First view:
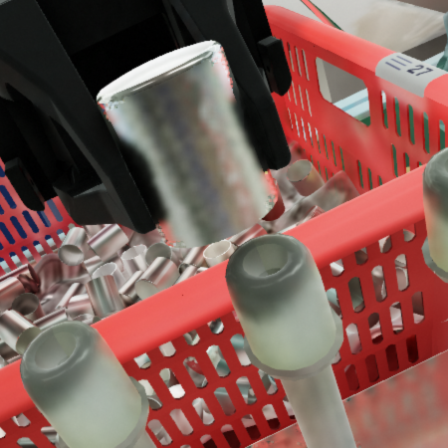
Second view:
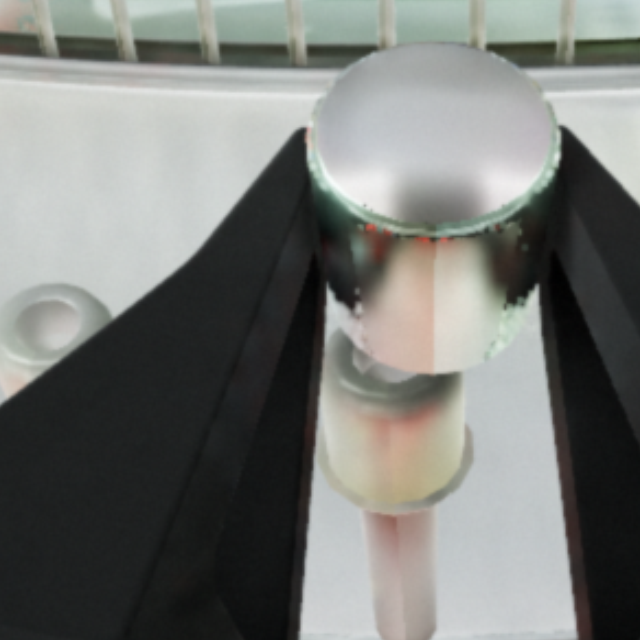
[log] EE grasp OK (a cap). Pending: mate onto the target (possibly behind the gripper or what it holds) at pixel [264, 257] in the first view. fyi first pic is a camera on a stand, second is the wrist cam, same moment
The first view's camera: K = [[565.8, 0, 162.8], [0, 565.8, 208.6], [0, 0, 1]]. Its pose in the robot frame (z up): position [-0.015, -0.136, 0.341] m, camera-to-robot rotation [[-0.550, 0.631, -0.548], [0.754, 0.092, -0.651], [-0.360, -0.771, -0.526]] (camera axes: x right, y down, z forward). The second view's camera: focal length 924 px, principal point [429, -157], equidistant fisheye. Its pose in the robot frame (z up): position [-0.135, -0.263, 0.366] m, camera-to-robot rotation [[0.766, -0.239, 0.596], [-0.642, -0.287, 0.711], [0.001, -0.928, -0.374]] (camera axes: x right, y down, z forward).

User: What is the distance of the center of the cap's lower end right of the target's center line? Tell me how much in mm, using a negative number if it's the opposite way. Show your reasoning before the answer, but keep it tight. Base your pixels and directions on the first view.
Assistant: Lower end at [218, 213], target at [264, 257]
Gap along the axis ≈ 15.5 mm
Pushed straight on, it lands at [240, 267]
Its miss has a component of 26.1 px left
Scale that way ≈ 4.58 px/mm
Offset = 26.1 / 4.58 = 5.7 mm
So: -5.7

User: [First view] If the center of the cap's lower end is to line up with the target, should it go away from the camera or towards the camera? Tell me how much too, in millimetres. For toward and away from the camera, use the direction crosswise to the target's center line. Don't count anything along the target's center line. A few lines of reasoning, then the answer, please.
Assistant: The first view: lower end at [218, 213], target at [264, 257]
The second view: lower end at [431, 283], target at [389, 351]
Let g be the gap along the axis, d the offset away from the first view's camera, and s the offset to the right in the first view
s ≈ -5.7 mm
In the first view it looks 11.6 mm out along the axis: 0.77 g + 0.64 d + 0.02 s = 11.6
In the second view it looks 8.5 mm out along the axis: 0.6 g - 0.79 d + 0.16 s = 8.5
Solving: g = 15.4 mm, d = -0.2 mm
So: 0.2 mm away

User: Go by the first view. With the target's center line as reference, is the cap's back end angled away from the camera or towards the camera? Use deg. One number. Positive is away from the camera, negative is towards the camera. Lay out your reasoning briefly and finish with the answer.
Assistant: If it were straight, the cap would be seen about 56° from end-on
It's seen about 67° from end-on
Its back end leans 67 - 56 = 11° away from the camera, so its lower end points towards the camera
So: 11

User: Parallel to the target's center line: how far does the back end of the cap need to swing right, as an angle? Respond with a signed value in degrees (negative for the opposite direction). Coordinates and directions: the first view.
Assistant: 2

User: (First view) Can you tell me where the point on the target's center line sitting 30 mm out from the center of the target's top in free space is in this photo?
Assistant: [222, 143]

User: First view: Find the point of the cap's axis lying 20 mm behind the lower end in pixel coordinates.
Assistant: [180, 125]

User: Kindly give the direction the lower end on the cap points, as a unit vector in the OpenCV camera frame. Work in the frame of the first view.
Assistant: [0.40, 0.85, 0.34]

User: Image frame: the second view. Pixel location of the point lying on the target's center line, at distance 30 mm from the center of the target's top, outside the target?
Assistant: [383, 198]

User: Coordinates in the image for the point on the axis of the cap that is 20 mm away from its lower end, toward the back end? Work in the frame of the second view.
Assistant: [432, 195]

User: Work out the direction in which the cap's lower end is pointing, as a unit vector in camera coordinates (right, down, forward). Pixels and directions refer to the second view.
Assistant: [0.00, 0.83, 0.56]

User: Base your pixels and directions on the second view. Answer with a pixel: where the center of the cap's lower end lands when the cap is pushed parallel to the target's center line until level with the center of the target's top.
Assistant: [431, 354]

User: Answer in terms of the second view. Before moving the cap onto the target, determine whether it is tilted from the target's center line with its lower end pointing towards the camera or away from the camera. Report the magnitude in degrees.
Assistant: 12° away

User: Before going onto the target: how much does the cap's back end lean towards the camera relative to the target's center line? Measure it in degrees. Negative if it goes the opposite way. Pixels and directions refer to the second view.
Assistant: 12
